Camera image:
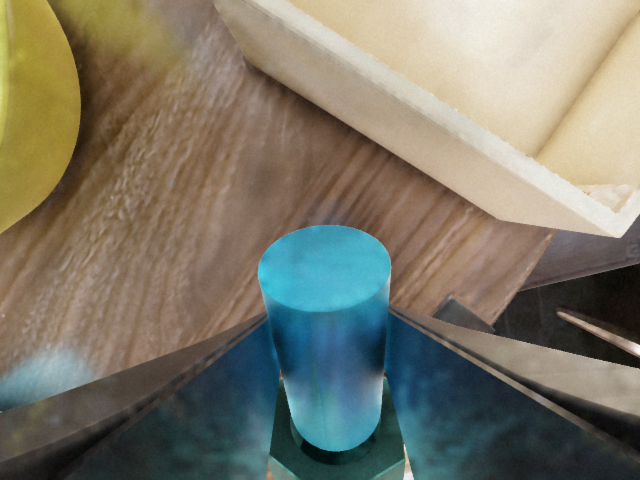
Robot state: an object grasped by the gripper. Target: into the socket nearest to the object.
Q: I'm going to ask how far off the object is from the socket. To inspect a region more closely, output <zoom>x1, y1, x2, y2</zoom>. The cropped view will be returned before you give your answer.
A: <zoom>150, 120, 510, 480</zoom>
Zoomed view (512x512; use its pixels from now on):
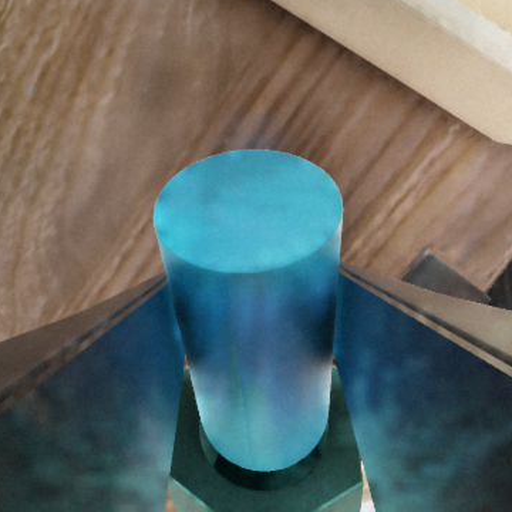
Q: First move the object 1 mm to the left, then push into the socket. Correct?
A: No. Swing the object's tail end 3° away from the viewer, pivoting on its leading end. Then make that move, and guide it straight in.
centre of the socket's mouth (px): (262, 419)
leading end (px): (263, 402)
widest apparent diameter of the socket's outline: 129 px
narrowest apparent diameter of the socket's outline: 128 px
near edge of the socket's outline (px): (270, 490)
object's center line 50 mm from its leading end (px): (250, 244)
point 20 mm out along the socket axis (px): (257, 367)
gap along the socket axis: 7 mm
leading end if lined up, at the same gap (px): (261, 403)
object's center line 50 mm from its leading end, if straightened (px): (246, 235)
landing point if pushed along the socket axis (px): (265, 418)
